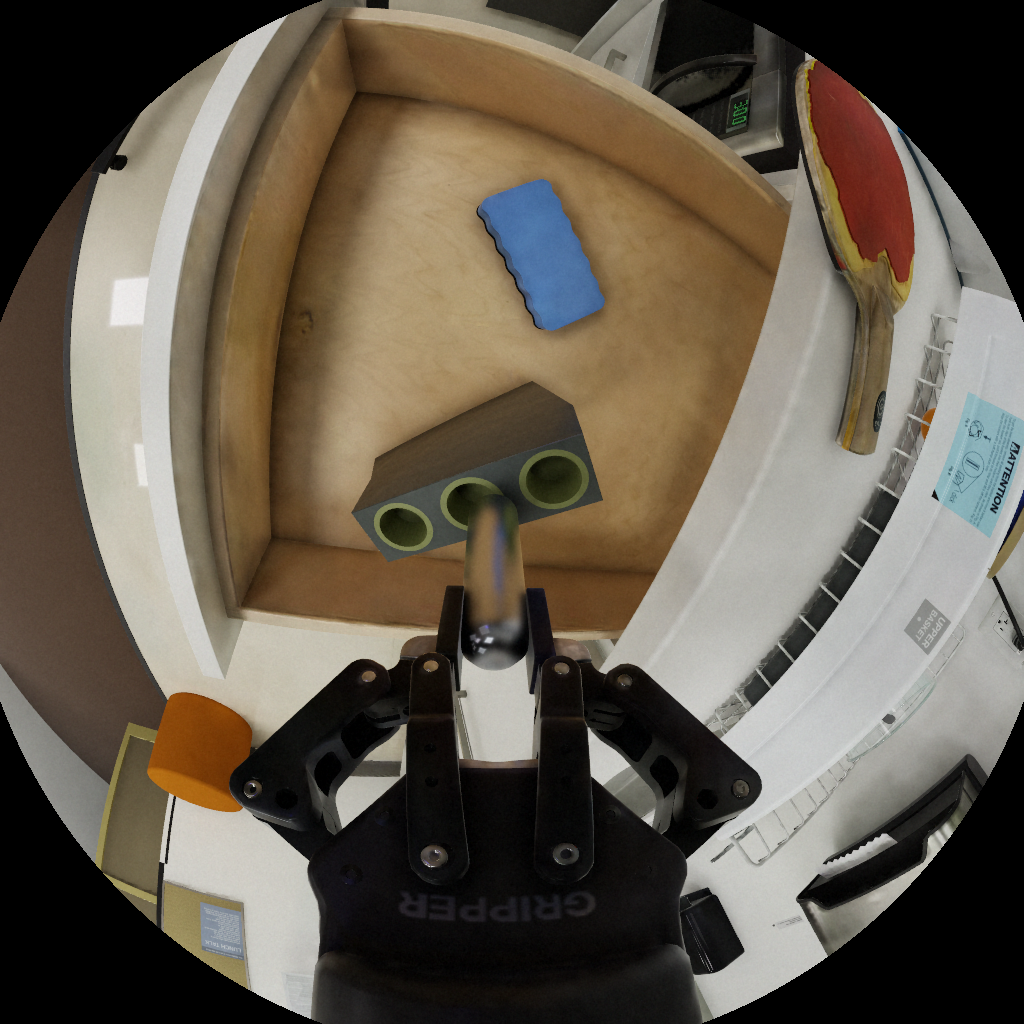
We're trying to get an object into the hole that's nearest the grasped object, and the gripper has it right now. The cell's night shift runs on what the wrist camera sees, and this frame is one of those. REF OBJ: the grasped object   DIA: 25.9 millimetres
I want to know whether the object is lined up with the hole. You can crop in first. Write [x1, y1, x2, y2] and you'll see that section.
[360, 430, 590, 660]
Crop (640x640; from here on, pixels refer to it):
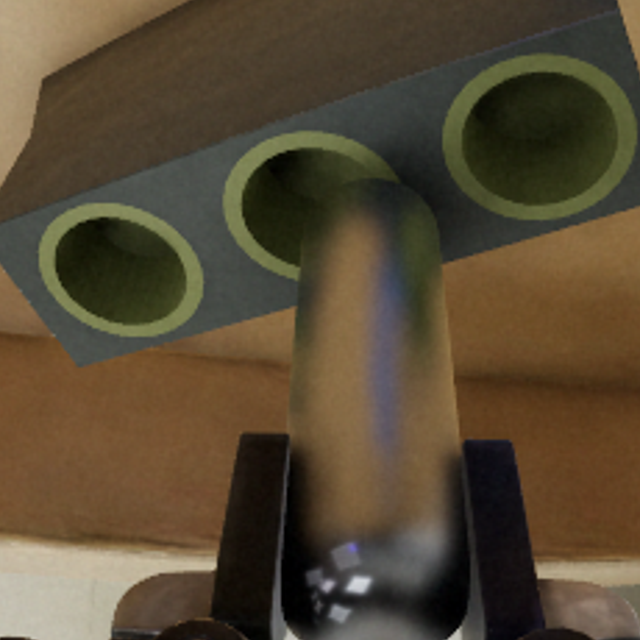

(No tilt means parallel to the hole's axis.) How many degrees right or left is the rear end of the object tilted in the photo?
3.2° right.

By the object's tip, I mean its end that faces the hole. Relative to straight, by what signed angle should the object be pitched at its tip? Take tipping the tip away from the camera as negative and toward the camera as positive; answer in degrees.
+4.3°

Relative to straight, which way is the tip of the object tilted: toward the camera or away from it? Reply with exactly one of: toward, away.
away
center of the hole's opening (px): x=315, y=211
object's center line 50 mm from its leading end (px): x=372, y=409
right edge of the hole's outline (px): x=389, y=221
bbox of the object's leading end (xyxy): [304, 174, 437, 285]
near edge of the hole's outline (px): x=322, y=148
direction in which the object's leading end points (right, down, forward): [-0.05, -0.54, 0.84]
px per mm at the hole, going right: 5.0
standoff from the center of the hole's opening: 6.1 mm
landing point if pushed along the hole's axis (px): x=372, y=213
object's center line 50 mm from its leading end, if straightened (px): x=352, y=424
